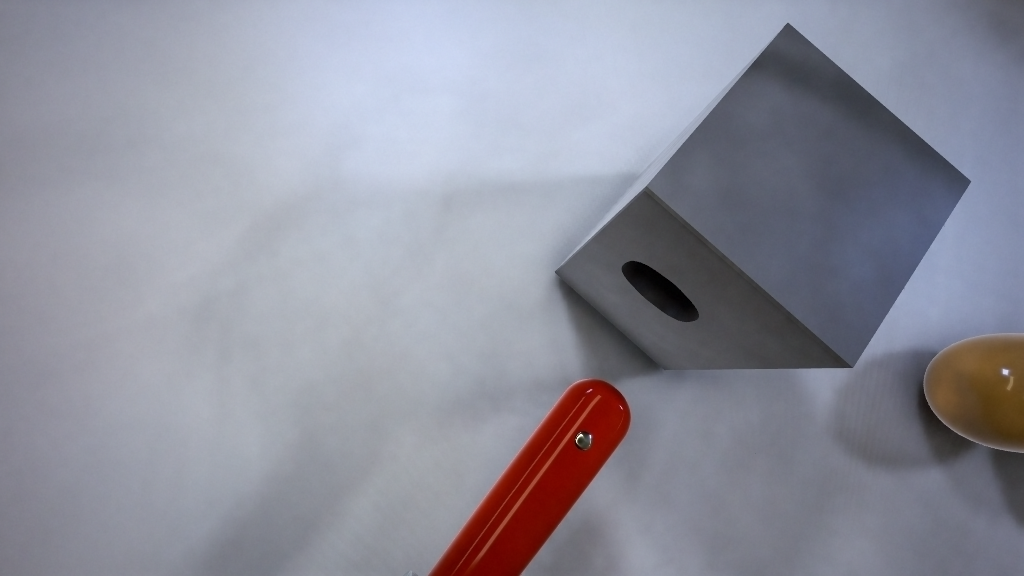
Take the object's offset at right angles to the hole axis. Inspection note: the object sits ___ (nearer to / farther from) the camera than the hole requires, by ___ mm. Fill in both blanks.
Farther from, 3.6 mm
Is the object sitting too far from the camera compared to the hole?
Yes
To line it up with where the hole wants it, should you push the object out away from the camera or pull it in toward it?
Pull in
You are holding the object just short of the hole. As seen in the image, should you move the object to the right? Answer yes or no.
No
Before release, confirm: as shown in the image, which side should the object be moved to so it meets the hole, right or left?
Left
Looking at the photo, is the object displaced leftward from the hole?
No
